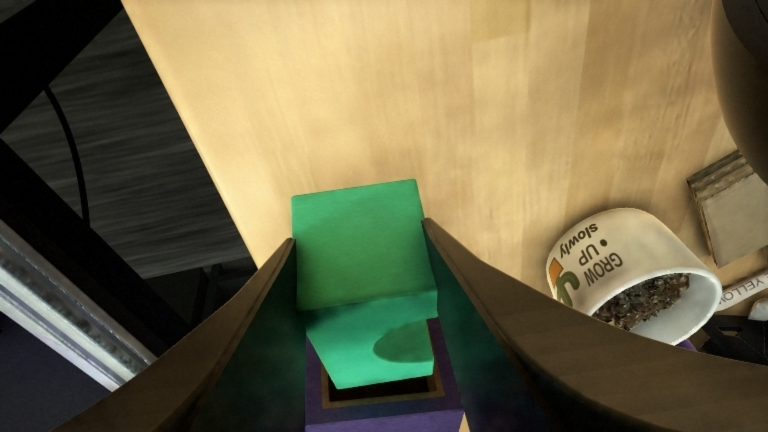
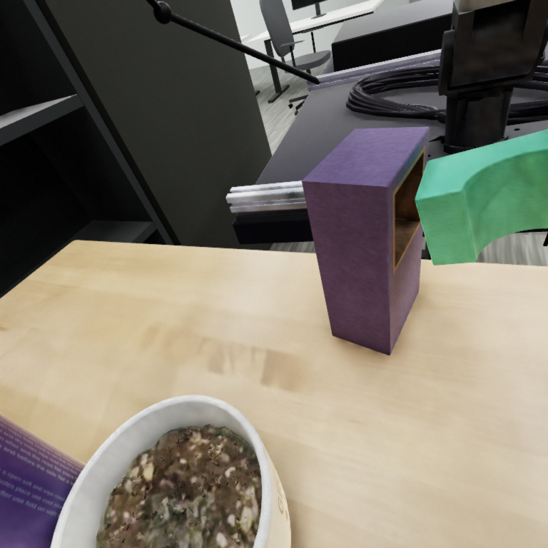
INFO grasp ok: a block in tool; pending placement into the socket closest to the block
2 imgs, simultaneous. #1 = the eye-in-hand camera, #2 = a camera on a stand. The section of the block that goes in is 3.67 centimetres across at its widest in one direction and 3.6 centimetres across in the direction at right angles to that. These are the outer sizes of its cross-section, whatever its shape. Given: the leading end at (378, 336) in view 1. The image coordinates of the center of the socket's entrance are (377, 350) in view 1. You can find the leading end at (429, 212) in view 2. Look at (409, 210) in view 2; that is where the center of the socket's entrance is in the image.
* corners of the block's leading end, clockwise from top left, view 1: (330, 301), (416, 288), (433, 375), (336, 390)
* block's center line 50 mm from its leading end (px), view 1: (368, 280)
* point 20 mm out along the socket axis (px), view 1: (378, 319)
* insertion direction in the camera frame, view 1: [-0.03, 0.77, 0.64]
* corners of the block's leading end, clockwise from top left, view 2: (427, 160), (442, 222), (432, 266), (413, 199)
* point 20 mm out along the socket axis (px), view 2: (454, 215)
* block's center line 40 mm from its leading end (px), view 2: (537, 194)
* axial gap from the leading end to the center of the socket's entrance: 10 mm
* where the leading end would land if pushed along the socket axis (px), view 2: (409, 210)
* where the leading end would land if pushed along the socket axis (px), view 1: (378, 350)
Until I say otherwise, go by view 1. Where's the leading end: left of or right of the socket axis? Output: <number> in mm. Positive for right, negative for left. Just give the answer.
0
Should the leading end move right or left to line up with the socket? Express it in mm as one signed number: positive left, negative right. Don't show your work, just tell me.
0
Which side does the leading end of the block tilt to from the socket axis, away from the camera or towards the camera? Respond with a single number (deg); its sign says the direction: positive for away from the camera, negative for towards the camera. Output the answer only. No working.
16
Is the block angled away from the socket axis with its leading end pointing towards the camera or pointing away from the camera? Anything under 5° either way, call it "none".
away
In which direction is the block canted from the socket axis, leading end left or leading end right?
right
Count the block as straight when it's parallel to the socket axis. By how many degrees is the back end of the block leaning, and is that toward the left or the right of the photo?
5°, toward the left.
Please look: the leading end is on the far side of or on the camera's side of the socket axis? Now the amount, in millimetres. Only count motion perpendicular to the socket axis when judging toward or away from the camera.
0 mm
